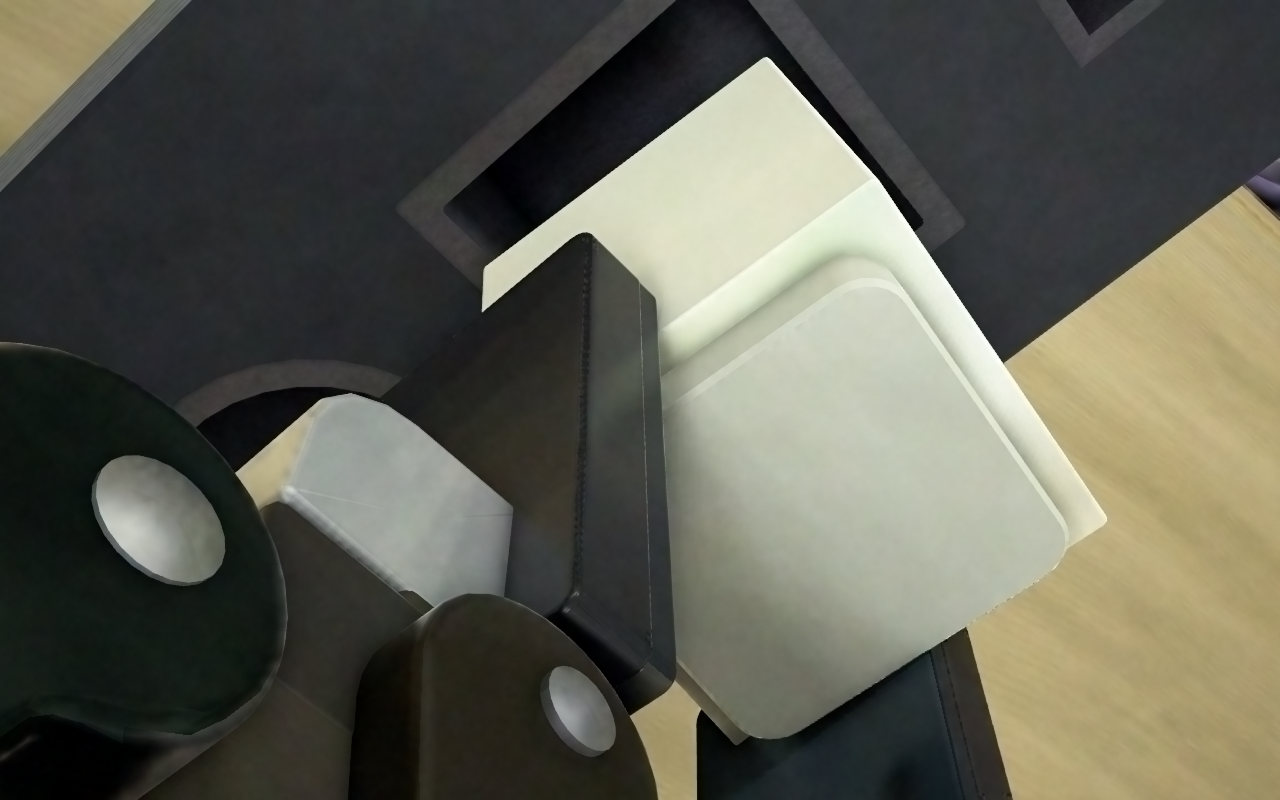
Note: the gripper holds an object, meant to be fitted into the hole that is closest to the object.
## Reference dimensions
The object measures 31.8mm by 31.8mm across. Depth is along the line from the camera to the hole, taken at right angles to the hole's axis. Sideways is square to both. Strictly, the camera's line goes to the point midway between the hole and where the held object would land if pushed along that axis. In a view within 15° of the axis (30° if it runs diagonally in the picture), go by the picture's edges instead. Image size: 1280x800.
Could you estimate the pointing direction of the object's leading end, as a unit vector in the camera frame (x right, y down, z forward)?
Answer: [-0.09, -0.43, 0.90]
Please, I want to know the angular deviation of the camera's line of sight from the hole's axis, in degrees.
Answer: 24.8 degrees
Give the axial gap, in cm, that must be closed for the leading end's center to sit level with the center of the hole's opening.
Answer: 1.77 cm
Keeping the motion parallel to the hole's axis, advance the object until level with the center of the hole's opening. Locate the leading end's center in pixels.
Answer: (690, 220)
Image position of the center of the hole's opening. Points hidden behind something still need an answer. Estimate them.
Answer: (690, 216)
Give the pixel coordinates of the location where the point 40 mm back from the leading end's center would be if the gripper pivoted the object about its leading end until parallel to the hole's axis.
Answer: (830, 551)
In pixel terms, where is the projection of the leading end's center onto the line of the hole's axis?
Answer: (721, 289)
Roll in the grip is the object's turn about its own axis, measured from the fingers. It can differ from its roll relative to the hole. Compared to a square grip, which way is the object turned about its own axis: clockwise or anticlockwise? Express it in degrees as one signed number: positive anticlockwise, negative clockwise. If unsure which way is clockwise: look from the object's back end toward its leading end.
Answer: -5.4
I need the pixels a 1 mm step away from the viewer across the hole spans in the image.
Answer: 8.7
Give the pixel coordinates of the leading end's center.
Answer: (721, 294)
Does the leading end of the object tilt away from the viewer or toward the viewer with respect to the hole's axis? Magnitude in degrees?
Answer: Away, 5.8 degrees
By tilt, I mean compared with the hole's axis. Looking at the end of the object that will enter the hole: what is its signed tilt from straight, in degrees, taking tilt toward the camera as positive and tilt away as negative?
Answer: -5.8°
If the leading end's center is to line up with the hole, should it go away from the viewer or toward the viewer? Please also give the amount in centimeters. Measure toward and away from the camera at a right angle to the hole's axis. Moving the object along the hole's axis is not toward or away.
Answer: Toward, 0.05 cm
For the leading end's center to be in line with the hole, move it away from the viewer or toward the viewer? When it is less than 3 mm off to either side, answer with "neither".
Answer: neither
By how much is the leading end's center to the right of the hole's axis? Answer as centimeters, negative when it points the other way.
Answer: -0.02
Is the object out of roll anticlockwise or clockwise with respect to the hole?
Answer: Clockwise
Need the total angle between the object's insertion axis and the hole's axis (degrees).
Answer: 5.8 degrees
